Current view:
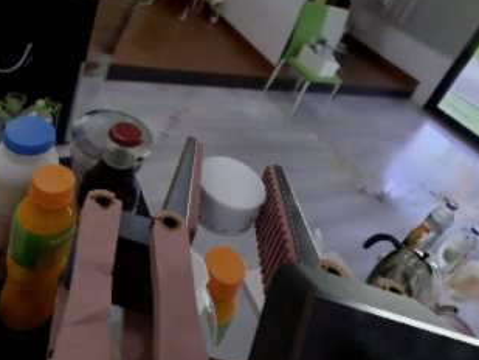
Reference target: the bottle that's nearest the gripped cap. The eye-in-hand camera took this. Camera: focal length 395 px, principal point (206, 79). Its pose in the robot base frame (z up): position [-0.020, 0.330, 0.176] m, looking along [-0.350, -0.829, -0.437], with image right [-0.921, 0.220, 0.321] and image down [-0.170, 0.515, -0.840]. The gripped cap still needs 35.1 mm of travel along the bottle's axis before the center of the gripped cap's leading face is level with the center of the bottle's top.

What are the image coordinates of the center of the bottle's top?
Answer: (182, 269)

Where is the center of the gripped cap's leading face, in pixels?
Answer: (219, 206)

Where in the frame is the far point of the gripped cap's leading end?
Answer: (229, 185)

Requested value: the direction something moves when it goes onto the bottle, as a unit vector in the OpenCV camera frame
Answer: [-0.32, 0.84, 0.44]

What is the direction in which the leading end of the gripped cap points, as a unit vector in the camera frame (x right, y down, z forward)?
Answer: [-0.31, 0.85, 0.43]

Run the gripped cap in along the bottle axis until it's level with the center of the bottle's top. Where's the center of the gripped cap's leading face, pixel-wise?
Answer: (194, 260)

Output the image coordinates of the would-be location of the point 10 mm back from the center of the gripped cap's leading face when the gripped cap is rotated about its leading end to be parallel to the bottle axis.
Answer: (228, 189)

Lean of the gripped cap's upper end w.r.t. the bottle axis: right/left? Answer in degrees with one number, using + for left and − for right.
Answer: 1

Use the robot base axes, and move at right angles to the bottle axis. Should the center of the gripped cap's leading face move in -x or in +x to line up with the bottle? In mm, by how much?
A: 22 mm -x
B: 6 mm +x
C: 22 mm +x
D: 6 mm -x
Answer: B

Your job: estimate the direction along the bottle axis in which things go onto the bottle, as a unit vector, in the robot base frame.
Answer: [0.00, 0.00, -1.00]

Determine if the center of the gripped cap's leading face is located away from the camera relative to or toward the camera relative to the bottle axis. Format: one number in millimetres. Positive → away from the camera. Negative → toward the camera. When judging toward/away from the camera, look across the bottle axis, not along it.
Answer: 7

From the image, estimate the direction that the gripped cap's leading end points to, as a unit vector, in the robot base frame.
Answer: [0.00, 0.01, -1.00]
